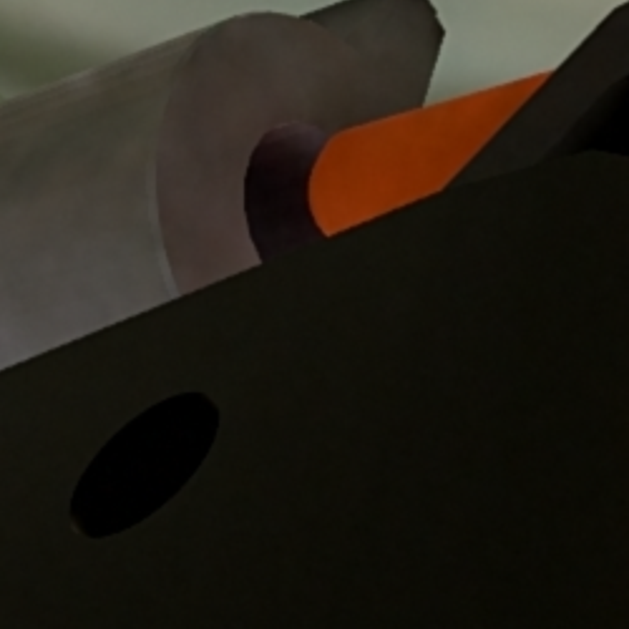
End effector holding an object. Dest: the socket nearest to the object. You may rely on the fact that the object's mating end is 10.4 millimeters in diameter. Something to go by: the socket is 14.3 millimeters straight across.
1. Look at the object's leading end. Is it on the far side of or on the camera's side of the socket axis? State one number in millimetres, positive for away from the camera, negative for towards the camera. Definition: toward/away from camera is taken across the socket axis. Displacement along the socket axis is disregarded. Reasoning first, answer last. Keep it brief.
Leading end at [338, 199], socket at [308, 211]
Gap along the axis ≈ 1.3 mm
Pushed straight in, it lands at [326, 202]
Its miss has a component of 18.8 px away from the camera
Scale that way ≈ 8.38 px/mm
Offset = 18.8 / 8.38 = 2.2 mm
Answer: 2.2

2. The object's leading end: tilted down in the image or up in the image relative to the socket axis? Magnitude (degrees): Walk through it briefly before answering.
Leading end at [338, 199]
10 mm back along its center line: [434, 175]
If it were straight, that would be at [435, 172]
The difference has a component of 1.9 px down in the image
At about 13.31 px/mm, that's 1.9 / 13.31 = 0.1 mm
Its back end leans asin(0.1 / 10) = 1° that way, so its leading end points up in the image
Answer: up, 1 degree

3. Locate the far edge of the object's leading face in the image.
[373, 189]

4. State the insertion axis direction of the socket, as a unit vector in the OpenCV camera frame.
[-0.75, 0.28, 0.60]

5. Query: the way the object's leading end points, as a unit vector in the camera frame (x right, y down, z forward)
[-0.74, 0.27, 0.61]
